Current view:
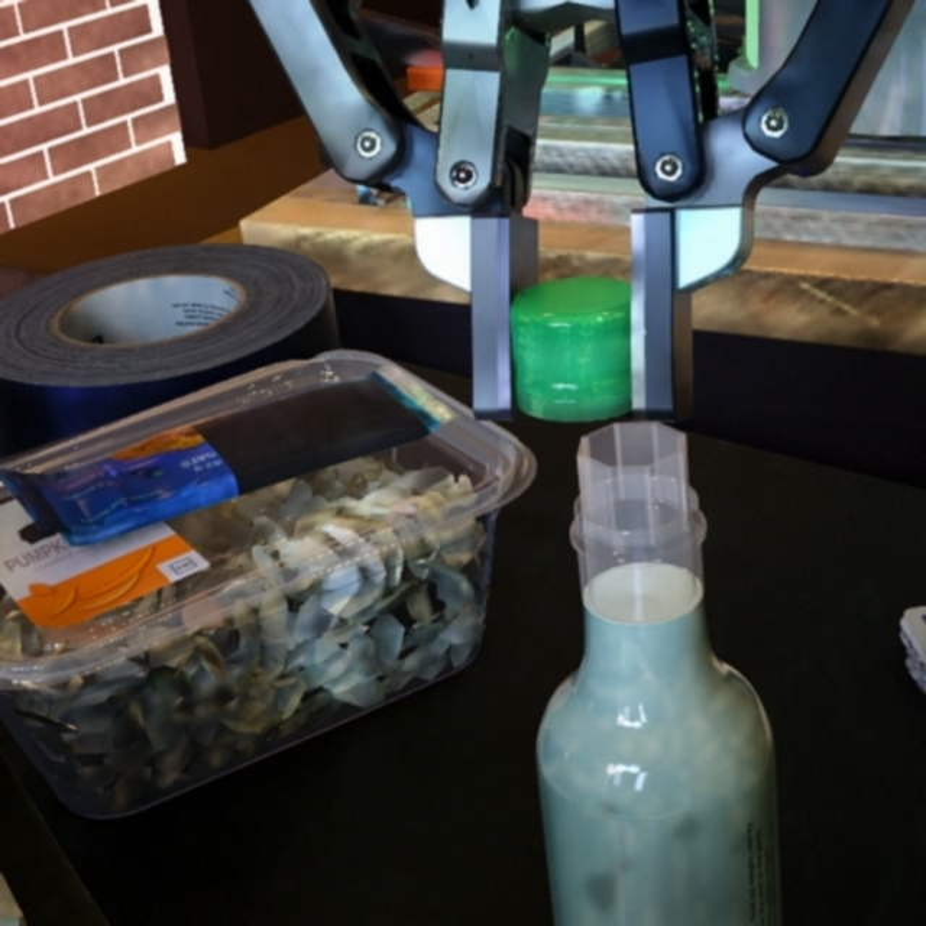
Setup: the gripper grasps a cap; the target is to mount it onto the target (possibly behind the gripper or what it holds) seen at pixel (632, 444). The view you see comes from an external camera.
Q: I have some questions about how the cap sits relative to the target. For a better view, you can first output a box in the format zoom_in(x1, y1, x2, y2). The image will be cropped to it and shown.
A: zoom_in(480, 240, 770, 530)
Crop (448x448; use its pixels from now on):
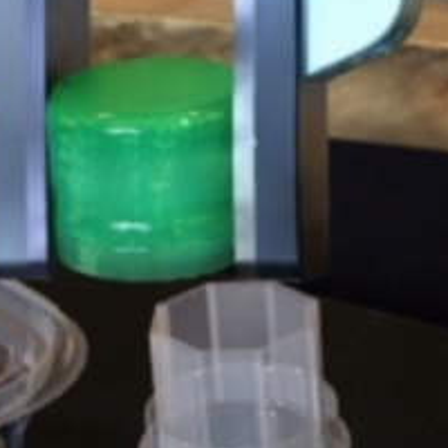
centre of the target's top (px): (235, 316)
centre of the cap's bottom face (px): (159, 243)
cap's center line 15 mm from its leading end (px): (151, 123)
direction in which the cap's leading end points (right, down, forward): [0.09, 0.92, 0.39]
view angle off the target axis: 63°
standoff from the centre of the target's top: 8 mm
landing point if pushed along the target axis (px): (164, 301)

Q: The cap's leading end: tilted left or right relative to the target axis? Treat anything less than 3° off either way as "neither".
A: neither

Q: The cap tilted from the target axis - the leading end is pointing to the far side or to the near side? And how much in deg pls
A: near side, 4°

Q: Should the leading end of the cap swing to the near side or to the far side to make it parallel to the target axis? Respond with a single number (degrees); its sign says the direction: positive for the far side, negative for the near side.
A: 4

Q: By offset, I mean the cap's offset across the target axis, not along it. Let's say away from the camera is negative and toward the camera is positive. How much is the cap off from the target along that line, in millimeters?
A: -6 mm

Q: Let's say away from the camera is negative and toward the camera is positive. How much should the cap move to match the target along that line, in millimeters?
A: +6 mm
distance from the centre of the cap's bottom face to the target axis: 10 mm
